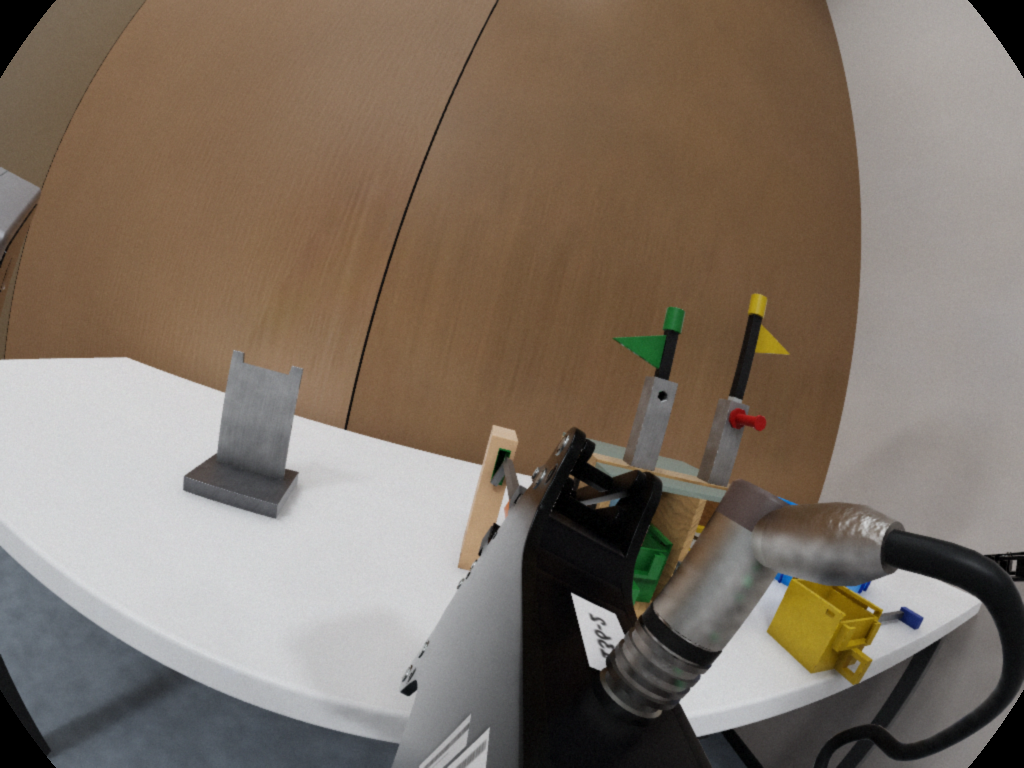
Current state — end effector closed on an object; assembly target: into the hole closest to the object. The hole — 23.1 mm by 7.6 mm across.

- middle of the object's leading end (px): (501, 470)
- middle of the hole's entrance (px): (500, 466)
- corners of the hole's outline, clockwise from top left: (499, 449), (510, 452), (501, 483), (491, 481)
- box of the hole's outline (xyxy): [491, 449, 510, 483]
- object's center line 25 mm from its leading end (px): (502, 480)
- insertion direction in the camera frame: [-0.04, -0.03, 1.00]
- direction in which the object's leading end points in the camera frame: [-0.06, -0.03, 1.00]
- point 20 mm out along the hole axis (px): (501, 474)
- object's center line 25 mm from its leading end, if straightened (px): (502, 480)
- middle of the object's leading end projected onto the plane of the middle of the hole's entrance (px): (501, 470)
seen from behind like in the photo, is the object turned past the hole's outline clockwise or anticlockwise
clockwise
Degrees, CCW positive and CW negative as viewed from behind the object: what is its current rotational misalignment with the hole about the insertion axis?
-18°
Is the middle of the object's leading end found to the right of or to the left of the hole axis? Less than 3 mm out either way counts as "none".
none
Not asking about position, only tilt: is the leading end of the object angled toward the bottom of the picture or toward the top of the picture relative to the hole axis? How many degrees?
0 deg
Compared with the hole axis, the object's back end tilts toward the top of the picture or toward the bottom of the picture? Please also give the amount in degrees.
0 deg
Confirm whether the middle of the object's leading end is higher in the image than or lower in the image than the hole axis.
lower
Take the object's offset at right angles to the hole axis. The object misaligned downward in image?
Yes
